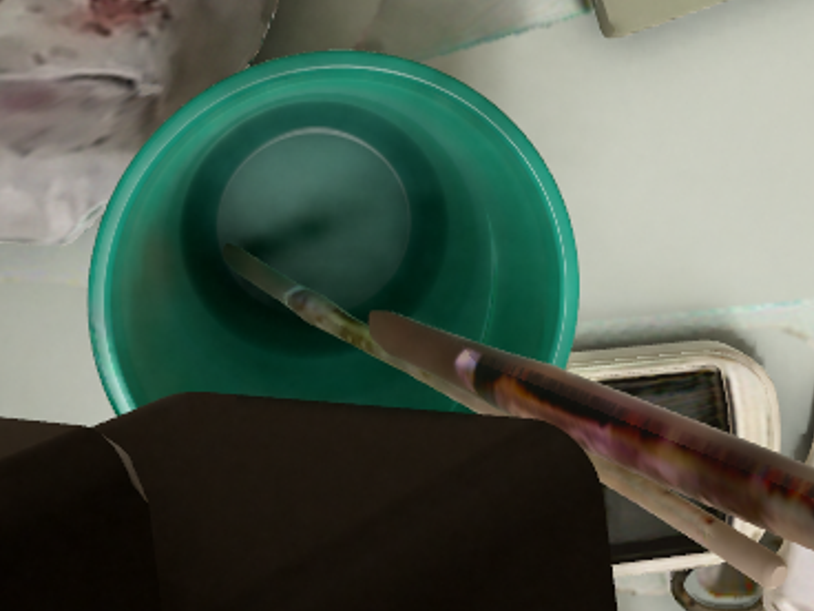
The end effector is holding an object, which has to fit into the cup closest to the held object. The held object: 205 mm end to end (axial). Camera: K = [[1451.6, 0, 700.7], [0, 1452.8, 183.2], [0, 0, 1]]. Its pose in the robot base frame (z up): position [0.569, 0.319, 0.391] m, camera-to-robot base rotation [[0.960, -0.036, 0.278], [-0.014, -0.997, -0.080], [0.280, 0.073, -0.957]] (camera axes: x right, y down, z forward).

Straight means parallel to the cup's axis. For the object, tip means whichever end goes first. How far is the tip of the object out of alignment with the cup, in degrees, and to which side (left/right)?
18 degrees, left

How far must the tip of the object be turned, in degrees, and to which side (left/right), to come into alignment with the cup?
18 degrees, right

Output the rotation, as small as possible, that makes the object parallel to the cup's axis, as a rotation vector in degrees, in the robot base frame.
[-1, -18, 0]

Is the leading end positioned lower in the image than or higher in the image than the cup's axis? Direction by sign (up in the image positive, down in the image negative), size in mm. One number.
-2

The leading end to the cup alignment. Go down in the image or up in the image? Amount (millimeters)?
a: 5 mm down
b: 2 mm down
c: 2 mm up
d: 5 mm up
c

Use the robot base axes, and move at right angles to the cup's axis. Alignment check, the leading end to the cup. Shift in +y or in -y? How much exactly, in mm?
+y, 2 mm

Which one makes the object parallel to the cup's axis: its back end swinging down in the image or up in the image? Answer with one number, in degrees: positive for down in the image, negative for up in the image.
-1
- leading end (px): [373, 326]
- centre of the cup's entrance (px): [343, 297]
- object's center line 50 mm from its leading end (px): [509, 382]
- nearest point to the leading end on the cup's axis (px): [347, 313]
